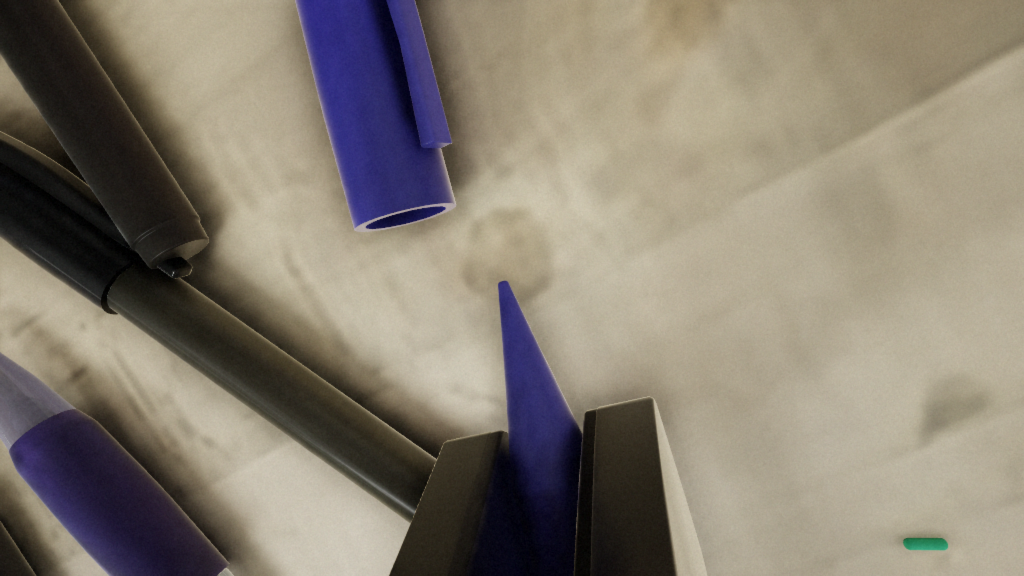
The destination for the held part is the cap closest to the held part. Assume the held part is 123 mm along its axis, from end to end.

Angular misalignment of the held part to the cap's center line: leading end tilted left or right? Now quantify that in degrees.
0°
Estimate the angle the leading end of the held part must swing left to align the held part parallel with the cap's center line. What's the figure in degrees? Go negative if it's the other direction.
0
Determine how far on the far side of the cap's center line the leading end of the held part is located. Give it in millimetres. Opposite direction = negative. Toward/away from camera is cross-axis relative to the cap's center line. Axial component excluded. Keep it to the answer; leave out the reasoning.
-8.1
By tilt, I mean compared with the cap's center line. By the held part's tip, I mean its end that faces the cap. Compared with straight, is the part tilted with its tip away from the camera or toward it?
It's tilted with its tip away from the camera.
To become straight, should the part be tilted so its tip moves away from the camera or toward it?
It should be tilted so its tip moves toward the camera.
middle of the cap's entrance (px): (406, 217)
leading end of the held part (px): (502, 281)
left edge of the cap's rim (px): (365, 228)
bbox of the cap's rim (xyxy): [365, 206, 445, 229]
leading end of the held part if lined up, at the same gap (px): (428, 300)
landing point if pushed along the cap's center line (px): (477, 187)
